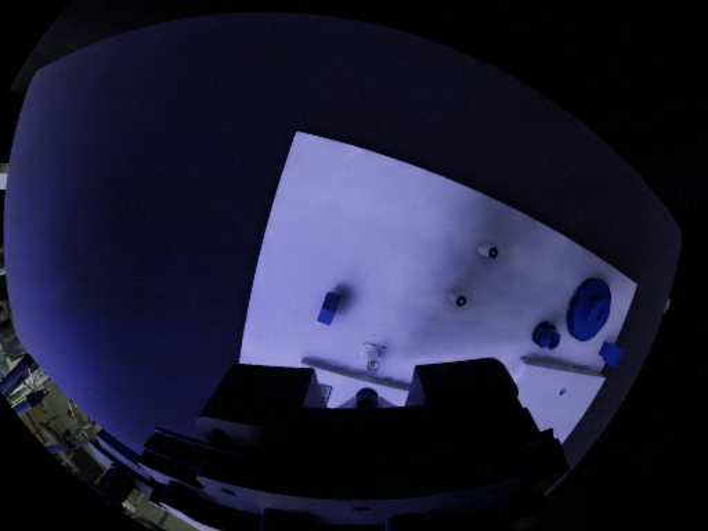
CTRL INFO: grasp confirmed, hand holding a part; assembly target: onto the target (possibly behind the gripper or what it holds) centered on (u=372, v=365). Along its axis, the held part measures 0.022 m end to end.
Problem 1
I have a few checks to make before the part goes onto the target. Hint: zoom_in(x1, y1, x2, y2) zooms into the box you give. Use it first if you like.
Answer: zoom_in(270, 320, 410, 460)
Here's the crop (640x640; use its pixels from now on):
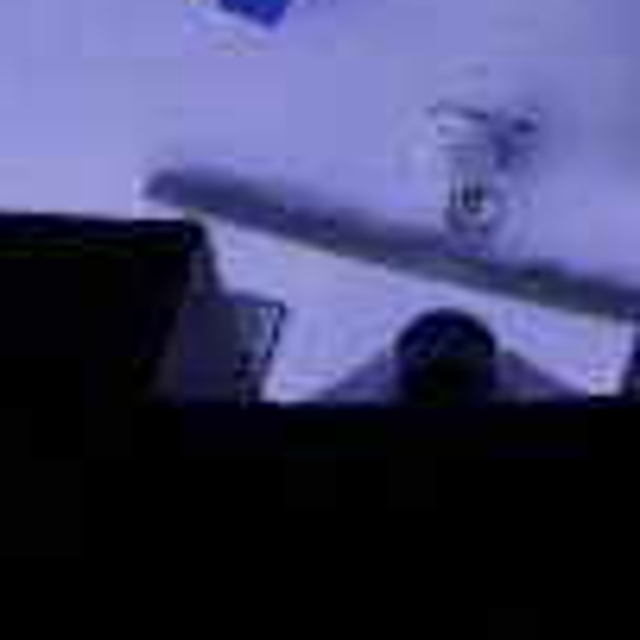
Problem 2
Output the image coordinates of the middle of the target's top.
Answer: (473, 210)
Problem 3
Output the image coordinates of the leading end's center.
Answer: (446, 351)
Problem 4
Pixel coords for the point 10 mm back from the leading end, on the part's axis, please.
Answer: (447, 387)
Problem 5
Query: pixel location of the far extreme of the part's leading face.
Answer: (448, 394)
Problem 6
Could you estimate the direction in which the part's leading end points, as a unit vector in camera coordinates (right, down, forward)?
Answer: [0.03, -0.02, 1.00]
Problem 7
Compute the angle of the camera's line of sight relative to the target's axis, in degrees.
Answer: 32
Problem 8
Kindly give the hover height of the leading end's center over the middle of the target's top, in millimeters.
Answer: 26.2
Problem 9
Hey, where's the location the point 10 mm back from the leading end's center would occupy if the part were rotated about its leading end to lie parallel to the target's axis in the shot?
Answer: (447, 396)
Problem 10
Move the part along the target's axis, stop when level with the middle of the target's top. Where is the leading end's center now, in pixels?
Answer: (442, 251)
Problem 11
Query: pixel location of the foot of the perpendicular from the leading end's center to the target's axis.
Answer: (481, 308)
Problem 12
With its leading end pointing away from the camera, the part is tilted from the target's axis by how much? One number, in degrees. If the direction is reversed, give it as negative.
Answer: 9
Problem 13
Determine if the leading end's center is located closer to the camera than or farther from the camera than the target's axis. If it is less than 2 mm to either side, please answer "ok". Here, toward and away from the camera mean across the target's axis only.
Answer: farther
